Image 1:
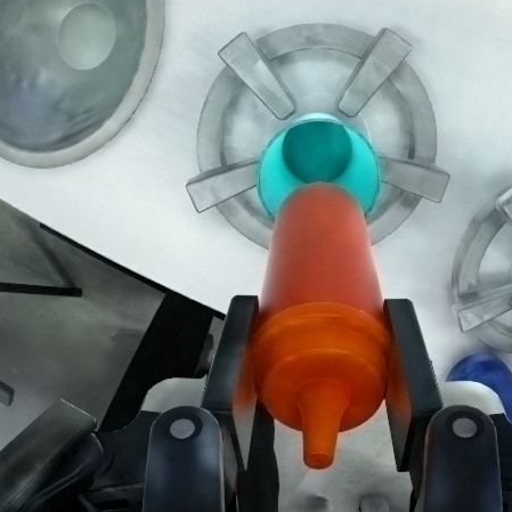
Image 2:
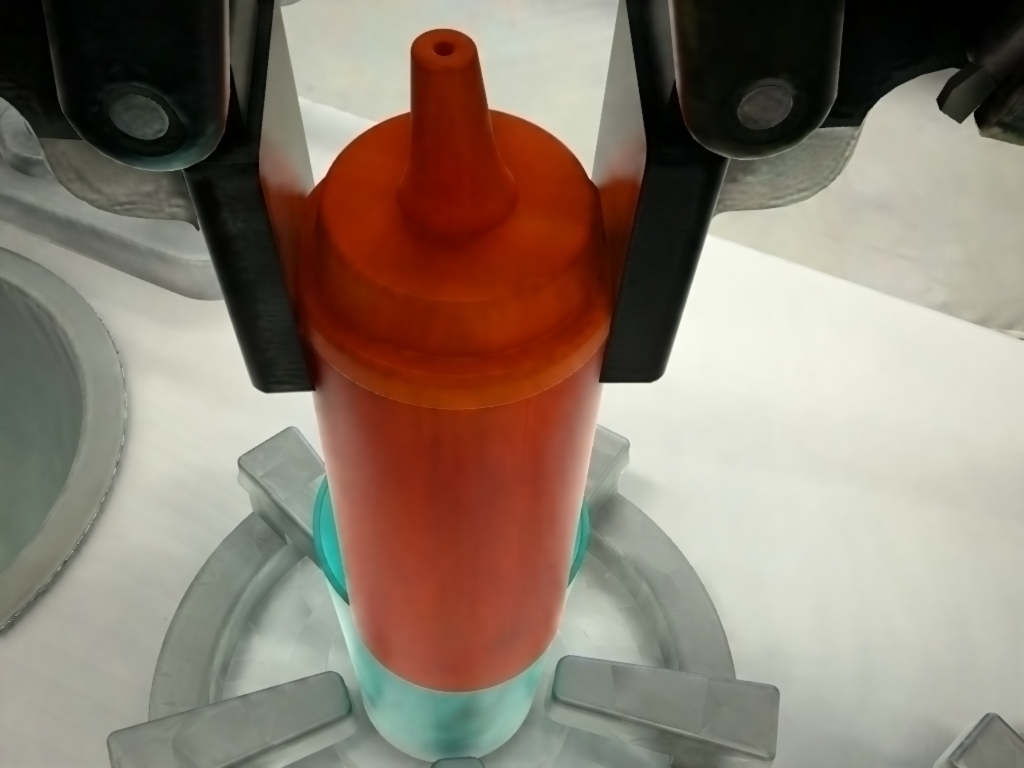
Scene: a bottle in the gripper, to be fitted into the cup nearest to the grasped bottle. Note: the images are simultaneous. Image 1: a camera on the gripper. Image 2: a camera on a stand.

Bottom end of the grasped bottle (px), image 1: (319, 224)
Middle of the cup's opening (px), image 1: (318, 180)
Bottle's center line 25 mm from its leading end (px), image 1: (322, 249)
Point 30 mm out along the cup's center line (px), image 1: (320, 204)
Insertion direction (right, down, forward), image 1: [-0.09, -0.35, 0.93]
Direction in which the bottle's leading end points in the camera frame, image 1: [-0.10, -0.35, 0.93]
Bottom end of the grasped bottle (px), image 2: (457, 595)
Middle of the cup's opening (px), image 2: (451, 514)
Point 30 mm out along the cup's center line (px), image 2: (453, 410)
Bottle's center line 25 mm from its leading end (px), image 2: (461, 514)
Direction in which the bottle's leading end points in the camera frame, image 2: [-0.06, 0.62, 0.78]
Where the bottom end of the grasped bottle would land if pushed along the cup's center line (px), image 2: (457, 601)
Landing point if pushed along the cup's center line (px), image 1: (319, 222)
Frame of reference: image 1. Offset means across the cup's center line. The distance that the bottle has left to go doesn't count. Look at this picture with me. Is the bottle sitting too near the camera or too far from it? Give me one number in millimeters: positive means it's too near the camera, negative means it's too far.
-17 mm
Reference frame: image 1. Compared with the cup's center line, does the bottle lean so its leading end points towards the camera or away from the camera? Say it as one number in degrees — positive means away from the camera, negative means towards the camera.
0
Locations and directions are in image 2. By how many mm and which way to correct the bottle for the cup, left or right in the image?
1 mm left
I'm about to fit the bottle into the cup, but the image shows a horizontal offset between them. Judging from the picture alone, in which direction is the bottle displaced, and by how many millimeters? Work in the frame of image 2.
Right, 1 mm.
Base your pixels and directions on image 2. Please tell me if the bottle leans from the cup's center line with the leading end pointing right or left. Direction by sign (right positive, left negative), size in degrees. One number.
-1
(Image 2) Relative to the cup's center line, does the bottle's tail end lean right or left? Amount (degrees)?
Right, 1 degree
